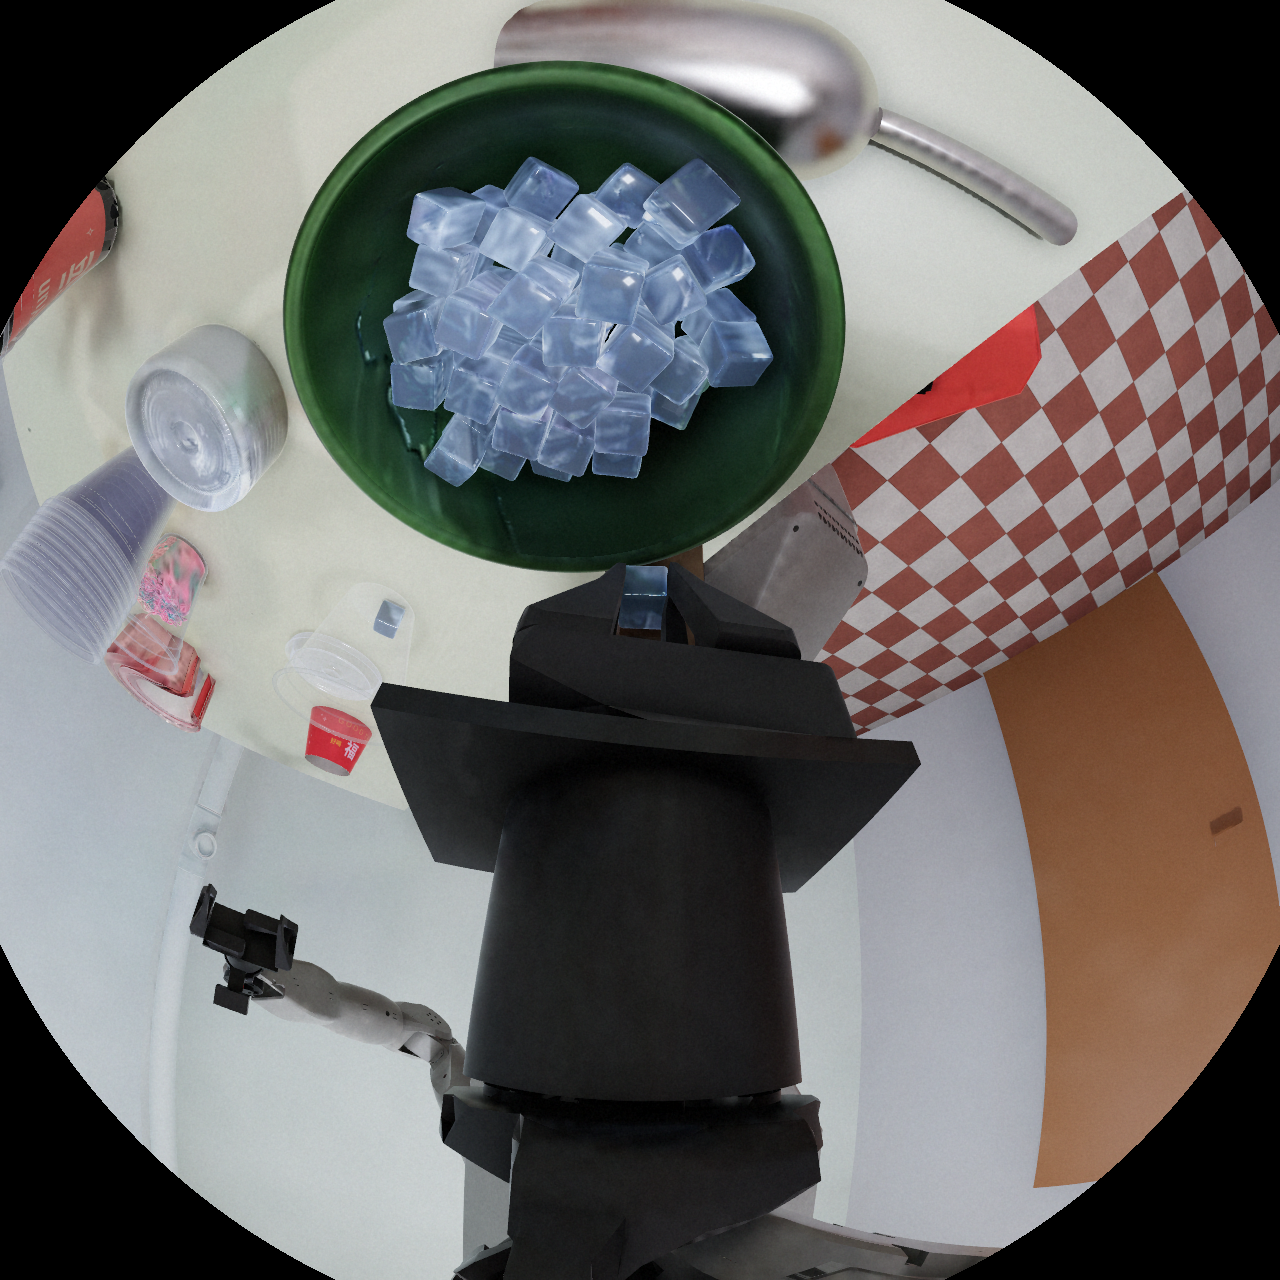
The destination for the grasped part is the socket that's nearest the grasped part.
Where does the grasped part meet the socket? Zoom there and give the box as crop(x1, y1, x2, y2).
crop(590, 550, 700, 660)
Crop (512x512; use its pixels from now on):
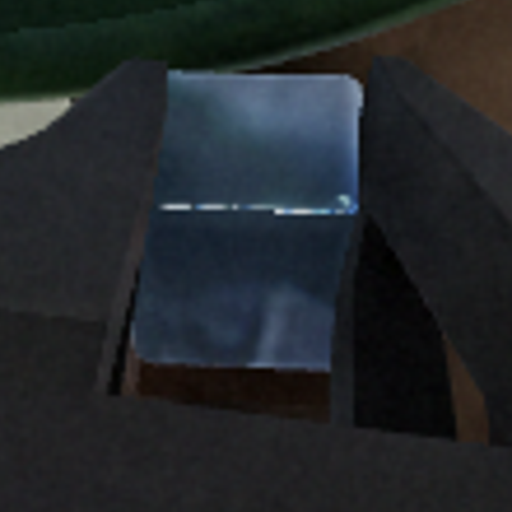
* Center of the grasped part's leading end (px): [249, 297]
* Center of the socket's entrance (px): [249, 311]
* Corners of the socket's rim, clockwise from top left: [142, 219], [368, 234], [362, 409], [122, 393]
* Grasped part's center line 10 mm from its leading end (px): [250, 210]
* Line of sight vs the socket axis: 39.4°
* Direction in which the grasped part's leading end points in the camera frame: [0.00, 0.66, 0.75]
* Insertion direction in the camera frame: [-0.03, 0.60, 0.80]
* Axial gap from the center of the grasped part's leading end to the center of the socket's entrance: 2 mm
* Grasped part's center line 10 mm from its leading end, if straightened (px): [253, 217]
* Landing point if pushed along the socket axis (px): [249, 313]
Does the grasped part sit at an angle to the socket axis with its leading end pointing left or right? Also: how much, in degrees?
1.8° right
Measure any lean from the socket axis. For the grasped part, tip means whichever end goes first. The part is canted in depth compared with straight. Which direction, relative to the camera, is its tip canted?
Toward the camera
